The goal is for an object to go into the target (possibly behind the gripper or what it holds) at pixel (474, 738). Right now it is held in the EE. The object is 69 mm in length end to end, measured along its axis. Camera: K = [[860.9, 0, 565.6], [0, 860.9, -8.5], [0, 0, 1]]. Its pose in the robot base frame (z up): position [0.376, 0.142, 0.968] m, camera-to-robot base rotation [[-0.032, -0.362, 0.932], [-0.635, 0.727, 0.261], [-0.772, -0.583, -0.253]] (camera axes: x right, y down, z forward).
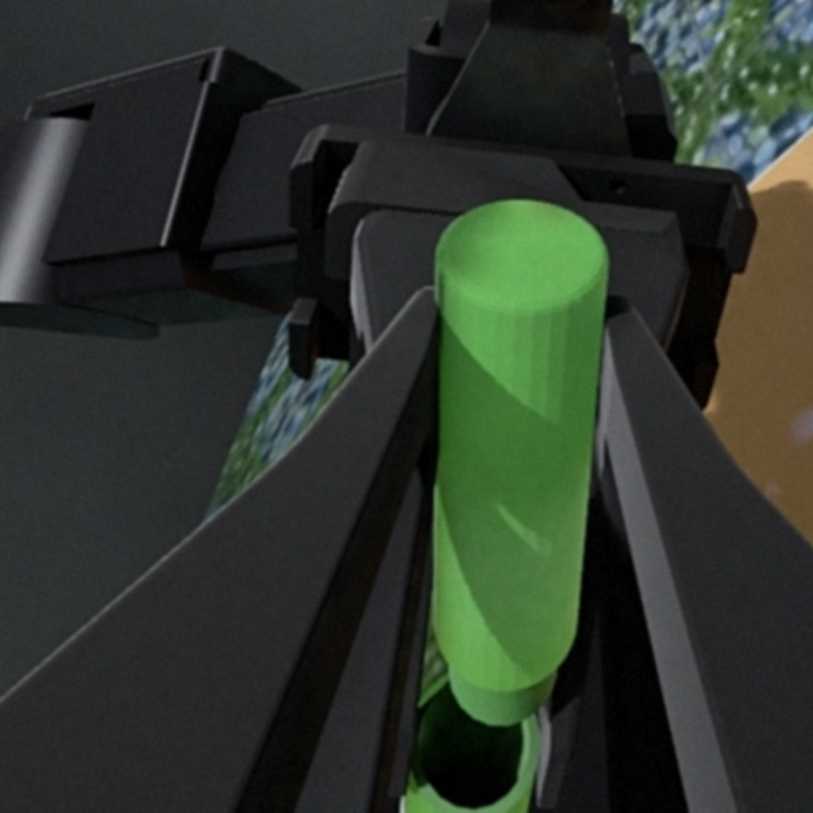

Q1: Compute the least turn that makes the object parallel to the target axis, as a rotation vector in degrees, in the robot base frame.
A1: [4, -2, -3]
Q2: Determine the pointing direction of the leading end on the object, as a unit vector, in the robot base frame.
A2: [-0.02, 0.81, -0.59]
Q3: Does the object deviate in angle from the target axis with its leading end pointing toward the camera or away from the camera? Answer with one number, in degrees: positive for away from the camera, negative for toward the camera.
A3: -3
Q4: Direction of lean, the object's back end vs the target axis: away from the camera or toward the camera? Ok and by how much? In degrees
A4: away, 3°
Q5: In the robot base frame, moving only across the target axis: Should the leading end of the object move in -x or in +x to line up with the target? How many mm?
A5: -x, 0.1 mm
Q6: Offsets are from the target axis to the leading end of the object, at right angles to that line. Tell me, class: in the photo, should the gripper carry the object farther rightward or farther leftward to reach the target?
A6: It should carry it farther leftward.
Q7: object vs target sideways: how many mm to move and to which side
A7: 2.3 mm, left
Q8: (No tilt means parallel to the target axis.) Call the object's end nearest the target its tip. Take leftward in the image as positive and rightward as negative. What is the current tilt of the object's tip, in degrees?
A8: -5°
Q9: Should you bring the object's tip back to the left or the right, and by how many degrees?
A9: The left, 5°
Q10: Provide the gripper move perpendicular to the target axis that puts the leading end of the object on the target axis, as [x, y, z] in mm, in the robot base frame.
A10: [-0.1, 1.2, 2.0]
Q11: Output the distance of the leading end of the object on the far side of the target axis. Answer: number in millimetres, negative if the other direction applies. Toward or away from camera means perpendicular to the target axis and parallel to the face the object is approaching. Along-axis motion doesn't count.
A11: 0.4
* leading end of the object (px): (503, 664)
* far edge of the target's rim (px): (485, 676)
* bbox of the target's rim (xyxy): [417, 676, 529, 809]
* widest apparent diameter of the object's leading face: 117 px
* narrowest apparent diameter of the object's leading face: 108 px
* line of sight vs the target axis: 26°
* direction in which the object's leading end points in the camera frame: [-0.06, 0.94, 0.34]
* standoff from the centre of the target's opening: 17.5 mm
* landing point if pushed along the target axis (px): (490, 738)
